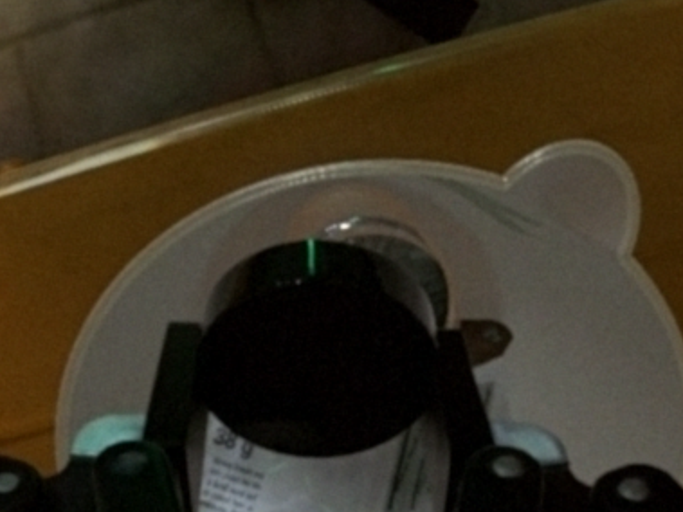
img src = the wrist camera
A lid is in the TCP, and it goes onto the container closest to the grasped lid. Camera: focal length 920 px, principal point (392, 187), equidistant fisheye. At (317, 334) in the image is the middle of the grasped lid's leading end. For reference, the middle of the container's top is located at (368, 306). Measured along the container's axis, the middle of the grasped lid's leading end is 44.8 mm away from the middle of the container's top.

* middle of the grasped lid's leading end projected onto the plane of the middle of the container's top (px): (314, 284)
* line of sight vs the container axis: 14°
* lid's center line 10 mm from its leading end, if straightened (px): (318, 349)
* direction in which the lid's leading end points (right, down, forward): [-0.07, -0.53, 0.85]
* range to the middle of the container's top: 22.1 cm

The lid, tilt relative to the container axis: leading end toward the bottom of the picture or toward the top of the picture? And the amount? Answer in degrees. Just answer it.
25° up

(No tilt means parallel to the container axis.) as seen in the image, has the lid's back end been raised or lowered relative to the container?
it's been lowered.

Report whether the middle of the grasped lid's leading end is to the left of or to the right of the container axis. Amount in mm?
12.9 mm left

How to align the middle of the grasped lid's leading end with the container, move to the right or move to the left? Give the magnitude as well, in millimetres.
12.9 mm right
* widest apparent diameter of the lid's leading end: 234 px
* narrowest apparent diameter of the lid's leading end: 177 px

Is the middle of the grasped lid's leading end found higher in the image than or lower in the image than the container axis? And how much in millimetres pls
5.7 mm higher

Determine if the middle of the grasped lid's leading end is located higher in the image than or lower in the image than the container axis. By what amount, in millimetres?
5.7 mm higher
